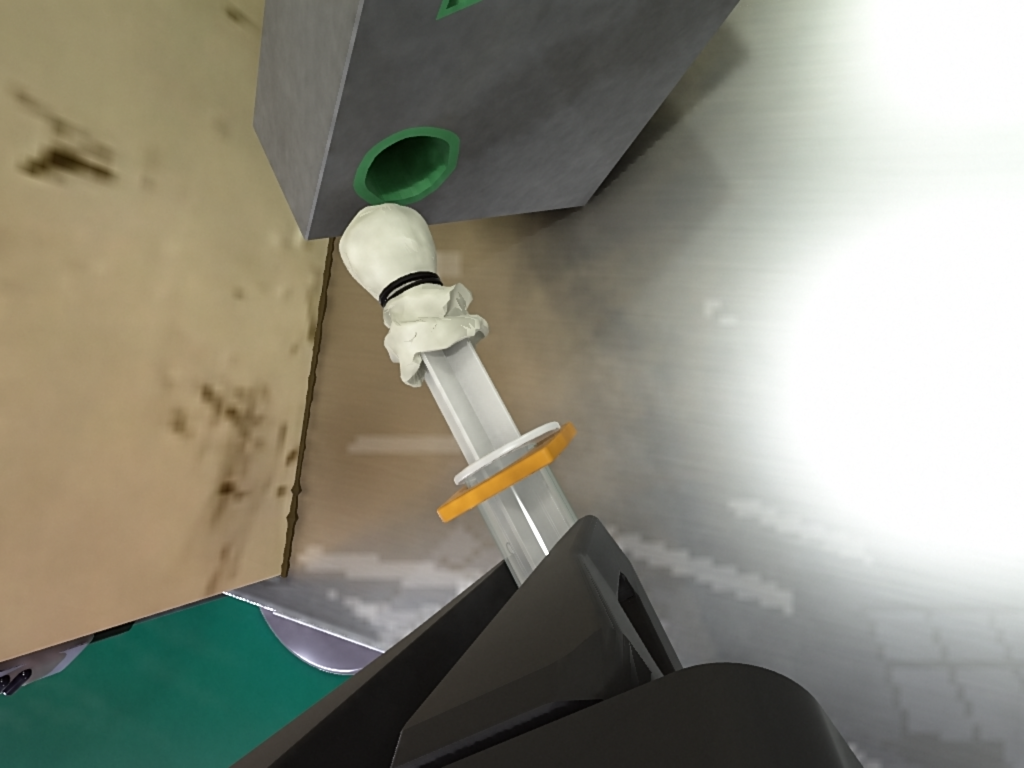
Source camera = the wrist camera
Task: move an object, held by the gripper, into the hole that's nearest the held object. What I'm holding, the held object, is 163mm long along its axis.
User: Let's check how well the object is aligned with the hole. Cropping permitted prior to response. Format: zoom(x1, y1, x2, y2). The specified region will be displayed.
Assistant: zoom(140, 70, 650, 580)
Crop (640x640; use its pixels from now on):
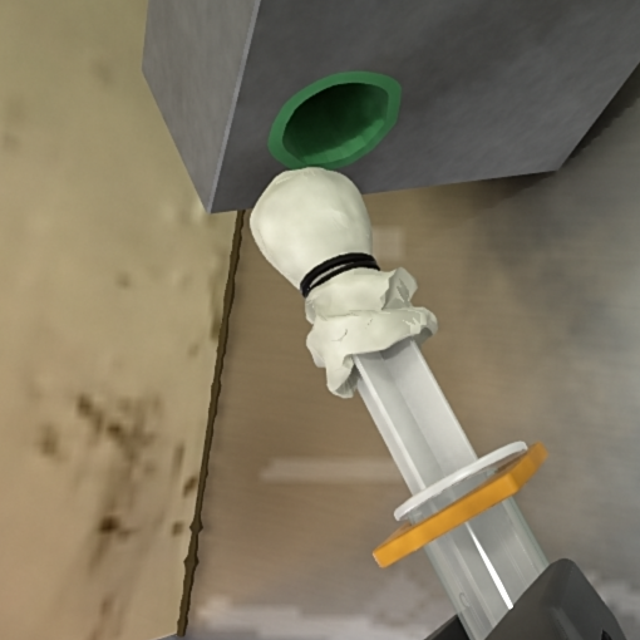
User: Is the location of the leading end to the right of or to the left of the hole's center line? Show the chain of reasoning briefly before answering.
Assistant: Leading end at [292, 184], hole at [337, 124]
Gap along the axis ≈ 6.8 mm
Pushed straight in, it lands at [277, 153]
Its miss has a component of 66.9 px left
Scale that way ≈ 5.66 px/mm
Offset = 66.9 / 5.66 = 11.8 mm
=> left
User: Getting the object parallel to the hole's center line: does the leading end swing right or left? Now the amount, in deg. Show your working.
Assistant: Leading end at [292, 184]
50 mm back along its center line: [424, 433]
If it were straight, that would be at [416, 434]
The difference has a component of 7.3 px right
At about 6.26 px/mm, that's 7.3 / 6.26 = 1.2 mm
Its tail end leans asin(1.2 / 50) = 1° that way, so its leading end points left
=> right, 1 degree
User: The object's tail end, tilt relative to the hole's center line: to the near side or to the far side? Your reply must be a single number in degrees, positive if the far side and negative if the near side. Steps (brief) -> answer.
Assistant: If it were straight, the object would be seen about 57° from end-on
It's seen about 59° from end-on
Its tail end leans 59 - 57 = 2° to the far side, so its leading end points to the near side
=> 2
